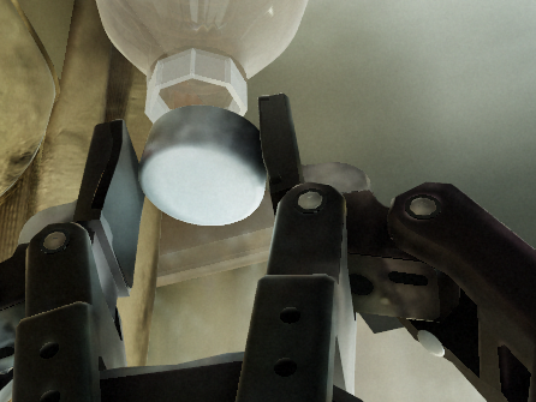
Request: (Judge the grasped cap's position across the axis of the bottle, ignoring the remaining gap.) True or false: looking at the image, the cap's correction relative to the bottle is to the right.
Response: False
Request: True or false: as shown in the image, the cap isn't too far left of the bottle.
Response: True
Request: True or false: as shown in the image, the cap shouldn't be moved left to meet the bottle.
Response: False
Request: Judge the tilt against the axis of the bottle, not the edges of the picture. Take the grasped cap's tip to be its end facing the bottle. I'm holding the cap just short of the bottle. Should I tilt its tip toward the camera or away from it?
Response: Toward the camera.
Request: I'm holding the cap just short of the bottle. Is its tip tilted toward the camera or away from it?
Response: Away from the camera.
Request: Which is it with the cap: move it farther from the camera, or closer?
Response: Move it closer to the camera, 8 mm.
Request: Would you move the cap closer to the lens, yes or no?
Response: Yes
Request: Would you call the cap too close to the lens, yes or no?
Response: No
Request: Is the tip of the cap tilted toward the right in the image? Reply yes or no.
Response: yes
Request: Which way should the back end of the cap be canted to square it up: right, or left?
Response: It should be canted right.
